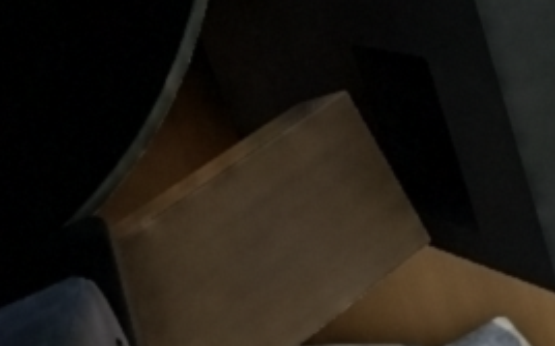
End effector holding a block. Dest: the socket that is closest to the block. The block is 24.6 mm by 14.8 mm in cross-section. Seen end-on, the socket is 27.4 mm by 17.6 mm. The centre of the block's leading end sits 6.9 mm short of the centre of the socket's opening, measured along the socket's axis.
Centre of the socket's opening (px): (414, 137)
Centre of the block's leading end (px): (364, 169)
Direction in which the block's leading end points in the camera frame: [0.74, -0.48, 0.47]
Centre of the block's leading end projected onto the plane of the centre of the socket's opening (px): (401, 146)
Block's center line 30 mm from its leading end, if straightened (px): (191, 277)
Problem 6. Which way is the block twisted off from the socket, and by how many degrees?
Counterclockwise, 16°
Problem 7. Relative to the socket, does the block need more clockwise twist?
Yes.
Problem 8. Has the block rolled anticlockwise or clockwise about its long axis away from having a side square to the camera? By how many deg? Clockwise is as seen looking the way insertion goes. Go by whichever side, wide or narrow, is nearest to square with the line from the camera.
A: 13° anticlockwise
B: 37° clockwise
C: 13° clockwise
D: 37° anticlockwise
C
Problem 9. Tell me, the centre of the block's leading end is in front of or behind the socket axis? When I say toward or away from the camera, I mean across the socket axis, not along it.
Behind
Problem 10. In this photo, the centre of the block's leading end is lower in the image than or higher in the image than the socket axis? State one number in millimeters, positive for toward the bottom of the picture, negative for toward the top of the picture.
+0.2
